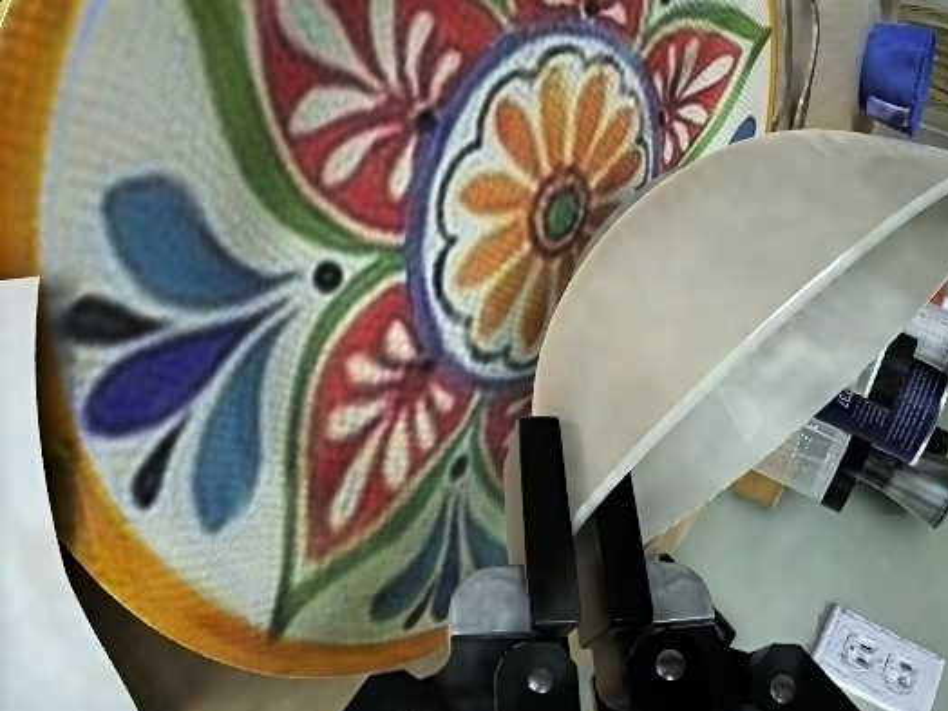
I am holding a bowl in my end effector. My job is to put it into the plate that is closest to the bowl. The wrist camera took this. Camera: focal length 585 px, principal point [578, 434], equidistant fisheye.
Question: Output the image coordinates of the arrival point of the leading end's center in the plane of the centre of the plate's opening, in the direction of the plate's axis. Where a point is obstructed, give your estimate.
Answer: [616, 235]
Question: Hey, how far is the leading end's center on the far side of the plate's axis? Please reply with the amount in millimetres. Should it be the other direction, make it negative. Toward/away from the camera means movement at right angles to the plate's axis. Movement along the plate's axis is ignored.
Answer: 13.9
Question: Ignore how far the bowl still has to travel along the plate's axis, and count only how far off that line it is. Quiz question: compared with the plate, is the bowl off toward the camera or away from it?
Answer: Away from it
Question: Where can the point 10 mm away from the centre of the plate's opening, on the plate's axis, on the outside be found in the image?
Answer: [624, 239]
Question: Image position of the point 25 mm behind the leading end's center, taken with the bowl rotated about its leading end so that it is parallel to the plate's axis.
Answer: [745, 278]
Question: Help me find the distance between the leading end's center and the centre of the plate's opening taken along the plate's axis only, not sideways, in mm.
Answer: 13.6
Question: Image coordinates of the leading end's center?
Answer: [659, 249]
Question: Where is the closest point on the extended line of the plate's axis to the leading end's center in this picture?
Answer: [636, 243]
